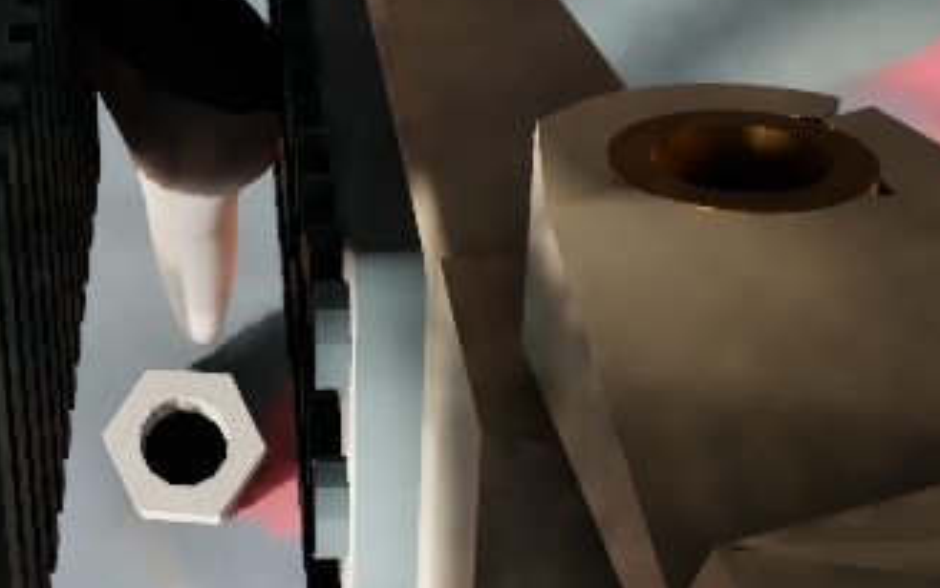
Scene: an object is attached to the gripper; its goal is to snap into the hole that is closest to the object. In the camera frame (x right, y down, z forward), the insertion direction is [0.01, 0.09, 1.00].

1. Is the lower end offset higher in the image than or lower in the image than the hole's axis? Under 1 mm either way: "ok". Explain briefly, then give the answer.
Lower end at (202, 324), hole at (184, 441)
Gap along the axis ≈ 18.2 mm
Pushed straight in, it lands at (202, 348)
Its miss has a component of 93.4 px toward the top of the picture
Scale that way ≈ 9.64 px/mm
Offset = 93.4 / 9.64 = 9.7 mm
Final answer: Higher

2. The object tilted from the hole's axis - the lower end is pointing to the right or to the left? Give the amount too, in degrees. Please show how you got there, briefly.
Lower end at (202, 324)
50 mm back along its center line: (194, 229)
If it were straight, that would be at (200, 226)
The difference has a component of 5.6 px to the left
At about 14.44 px/mm, that's 5.6 / 14.44 = 0.4 mm
Its top leans asin(0.4 / 50) = 0° that way
Final answer: 0°

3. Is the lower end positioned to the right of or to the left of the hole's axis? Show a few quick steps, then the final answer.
Lower end at (202, 324), hole at (184, 441)
Gap along the axis ≈ 18.2 mm
Pushed straight in, it lands at (202, 348)
Its miss has a component of 18.2 px to the right
Scale that way ≈ 9.68 px/mm
Offset = 18.2 / 9.68 = 1.9 mm
Final answer: Right

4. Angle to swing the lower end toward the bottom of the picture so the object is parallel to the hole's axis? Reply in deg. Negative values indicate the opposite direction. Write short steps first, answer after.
Lower end at (202, 324)
50 mm back along its center line: (194, 229)
If it were straight, that would be at (200, 226)
The difference has a component of 2.8 px toward the bottom of the picture
At about 14.27 px/mm, that's 2.8 / 14.27 = 0.2 mm
Its top leans asin(0.2 / 50) = 0° that way
Final answer: 0
